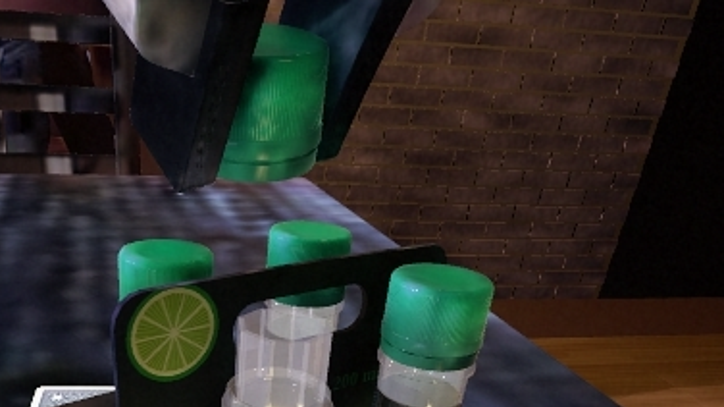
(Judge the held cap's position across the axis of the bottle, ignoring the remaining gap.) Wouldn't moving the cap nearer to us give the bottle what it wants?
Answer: Yes
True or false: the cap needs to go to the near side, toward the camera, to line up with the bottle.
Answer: True
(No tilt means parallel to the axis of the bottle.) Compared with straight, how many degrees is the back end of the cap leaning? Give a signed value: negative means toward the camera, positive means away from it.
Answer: -13°
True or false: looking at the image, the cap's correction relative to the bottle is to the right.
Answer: True
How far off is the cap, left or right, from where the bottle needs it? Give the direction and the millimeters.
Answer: 9.3 mm left
